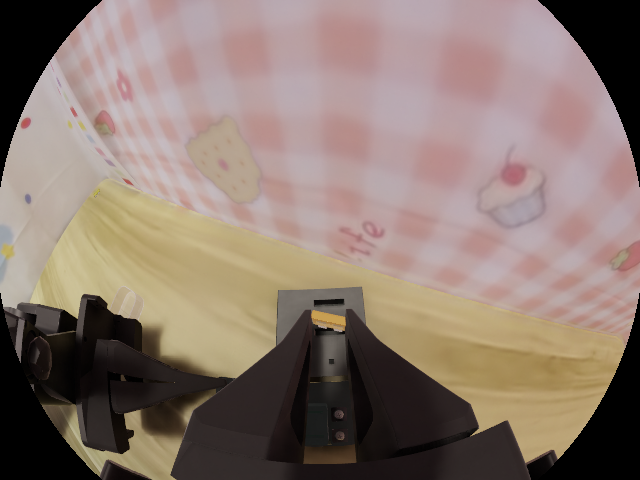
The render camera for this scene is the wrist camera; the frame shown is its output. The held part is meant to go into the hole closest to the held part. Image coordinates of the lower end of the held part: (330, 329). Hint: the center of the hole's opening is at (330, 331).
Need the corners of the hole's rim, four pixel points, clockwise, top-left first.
(314, 328), (346, 327), (346, 334), (314, 335)
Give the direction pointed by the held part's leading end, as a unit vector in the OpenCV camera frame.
[0.07, 0.66, 0.75]
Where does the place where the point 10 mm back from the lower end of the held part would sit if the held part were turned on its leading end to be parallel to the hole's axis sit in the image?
(330, 325)
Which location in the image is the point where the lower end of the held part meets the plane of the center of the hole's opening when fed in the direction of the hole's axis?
(330, 330)
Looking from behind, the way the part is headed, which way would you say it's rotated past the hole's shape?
Clockwise.
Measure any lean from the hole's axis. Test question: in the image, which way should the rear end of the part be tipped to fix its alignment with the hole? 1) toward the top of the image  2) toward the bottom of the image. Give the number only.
2
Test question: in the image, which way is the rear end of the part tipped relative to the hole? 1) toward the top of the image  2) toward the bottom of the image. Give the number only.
1
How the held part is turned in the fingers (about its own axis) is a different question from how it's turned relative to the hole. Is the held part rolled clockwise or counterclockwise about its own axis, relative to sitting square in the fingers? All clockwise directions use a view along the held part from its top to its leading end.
clockwise
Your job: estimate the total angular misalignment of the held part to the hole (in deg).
9 degrees
